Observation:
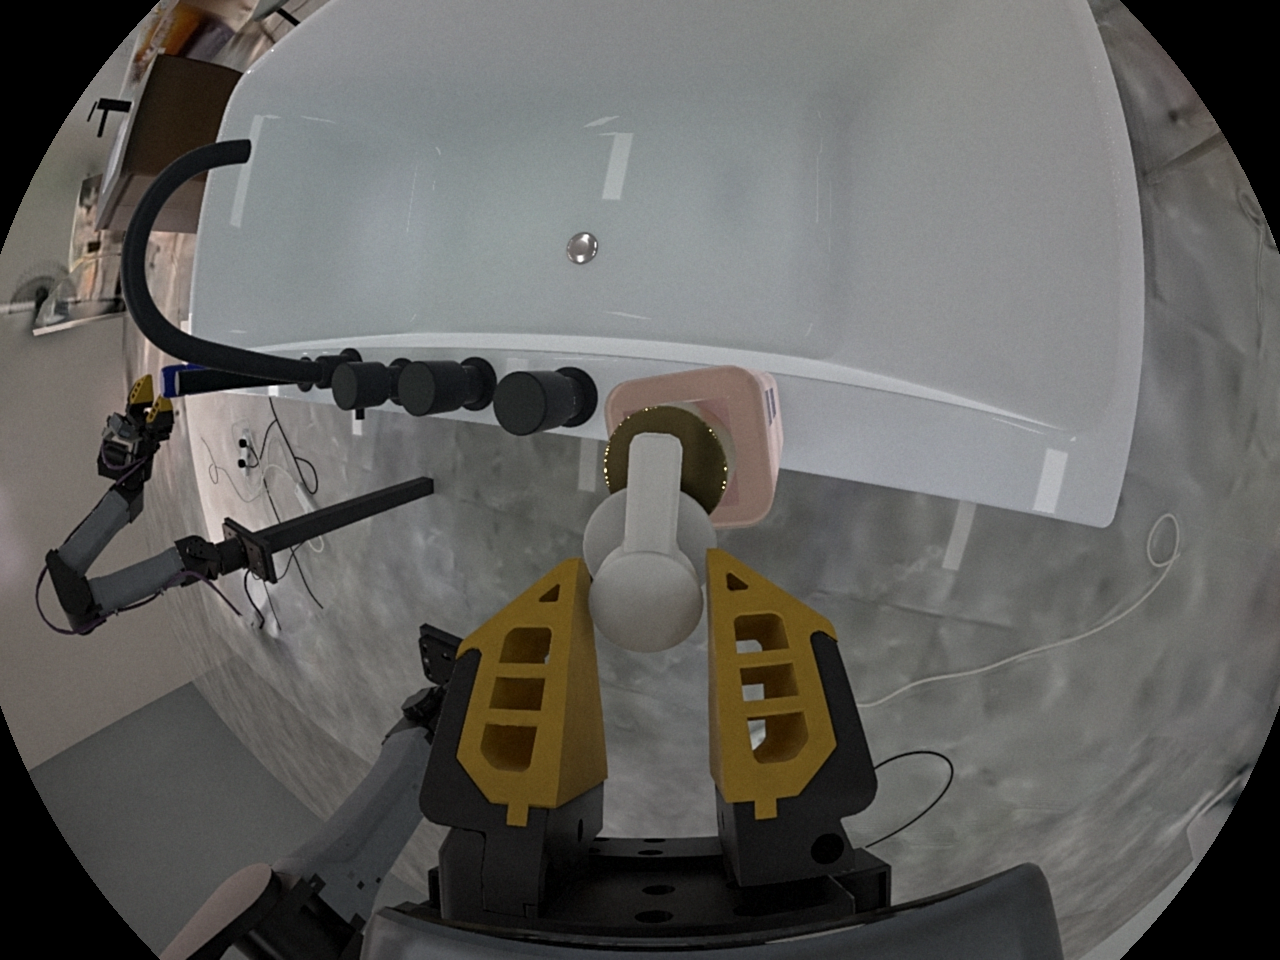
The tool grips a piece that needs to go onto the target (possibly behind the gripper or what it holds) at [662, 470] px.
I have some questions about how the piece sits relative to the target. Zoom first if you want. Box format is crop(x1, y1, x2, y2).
crop(500, 320, 900, 720)
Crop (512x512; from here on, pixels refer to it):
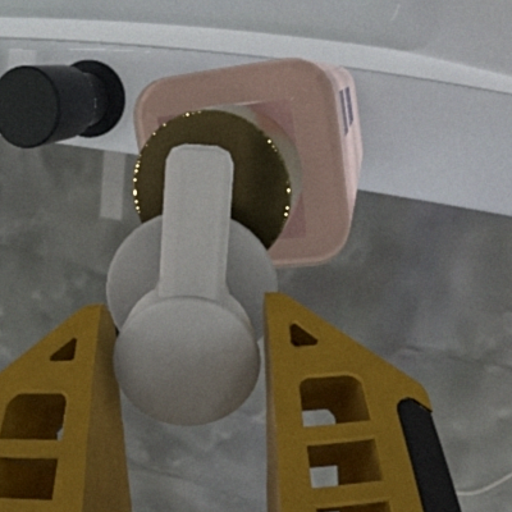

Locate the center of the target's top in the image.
(208, 192)

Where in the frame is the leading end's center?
(191, 292)

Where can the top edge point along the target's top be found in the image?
(208, 108)

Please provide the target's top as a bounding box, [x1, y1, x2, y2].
[131, 109, 291, 271]

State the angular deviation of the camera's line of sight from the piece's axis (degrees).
22

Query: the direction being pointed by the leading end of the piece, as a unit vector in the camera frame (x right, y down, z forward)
[0.05, -0.23, 0.97]

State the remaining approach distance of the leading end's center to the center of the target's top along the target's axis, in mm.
8.0 mm

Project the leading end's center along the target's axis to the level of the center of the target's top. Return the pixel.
(201, 281)

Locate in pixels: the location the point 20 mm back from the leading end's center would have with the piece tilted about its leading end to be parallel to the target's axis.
(164, 324)

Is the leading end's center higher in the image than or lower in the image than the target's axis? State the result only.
lower

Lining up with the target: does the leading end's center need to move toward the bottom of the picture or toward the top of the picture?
up

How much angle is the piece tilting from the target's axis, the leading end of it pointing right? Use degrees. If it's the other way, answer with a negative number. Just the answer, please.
-16

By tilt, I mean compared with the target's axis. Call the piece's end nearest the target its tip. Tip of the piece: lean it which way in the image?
Right

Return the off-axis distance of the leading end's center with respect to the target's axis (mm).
23.4
